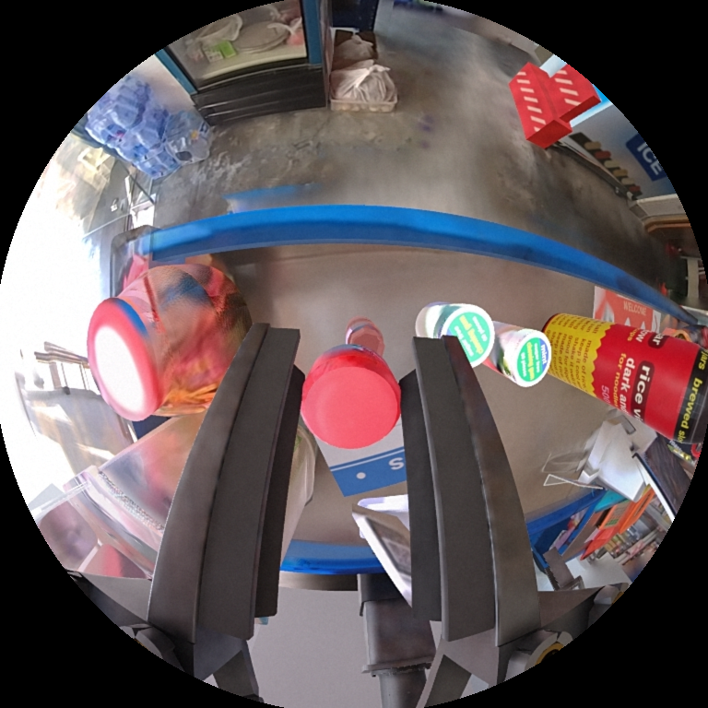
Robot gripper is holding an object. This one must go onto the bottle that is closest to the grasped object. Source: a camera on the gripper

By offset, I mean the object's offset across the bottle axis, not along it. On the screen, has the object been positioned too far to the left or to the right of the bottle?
It has been positioned too far to the left.
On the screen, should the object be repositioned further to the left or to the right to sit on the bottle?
It should be repositioned further to the right.
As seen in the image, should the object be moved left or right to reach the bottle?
Right
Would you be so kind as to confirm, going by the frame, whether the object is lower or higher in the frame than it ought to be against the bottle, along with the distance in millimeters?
Higher, 4.9 mm
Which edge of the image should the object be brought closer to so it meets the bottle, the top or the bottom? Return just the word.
bottom
